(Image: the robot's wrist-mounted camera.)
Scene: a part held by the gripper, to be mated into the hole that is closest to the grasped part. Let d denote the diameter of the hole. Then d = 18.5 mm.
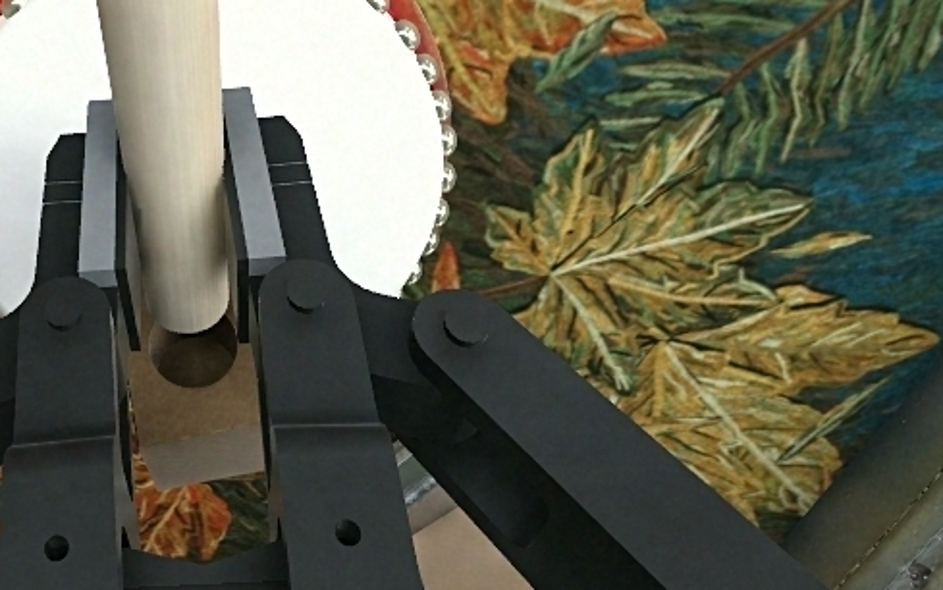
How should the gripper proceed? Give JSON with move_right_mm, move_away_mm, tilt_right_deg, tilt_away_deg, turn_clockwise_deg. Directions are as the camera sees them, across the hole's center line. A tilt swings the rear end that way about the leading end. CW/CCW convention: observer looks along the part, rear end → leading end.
{"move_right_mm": -0.2, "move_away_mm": 0.8, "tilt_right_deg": -2, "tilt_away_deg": -14, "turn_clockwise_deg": 0}
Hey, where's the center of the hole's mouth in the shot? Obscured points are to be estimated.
(192, 343)
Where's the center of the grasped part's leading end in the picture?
(187, 302)
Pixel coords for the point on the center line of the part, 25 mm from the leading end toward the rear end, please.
(178, 209)
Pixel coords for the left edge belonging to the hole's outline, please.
(148, 349)
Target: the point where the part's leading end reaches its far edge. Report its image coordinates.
(182, 270)
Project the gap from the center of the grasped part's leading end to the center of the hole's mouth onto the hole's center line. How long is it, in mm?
24.6 mm
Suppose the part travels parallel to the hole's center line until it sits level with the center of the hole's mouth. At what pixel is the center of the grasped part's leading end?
(194, 347)
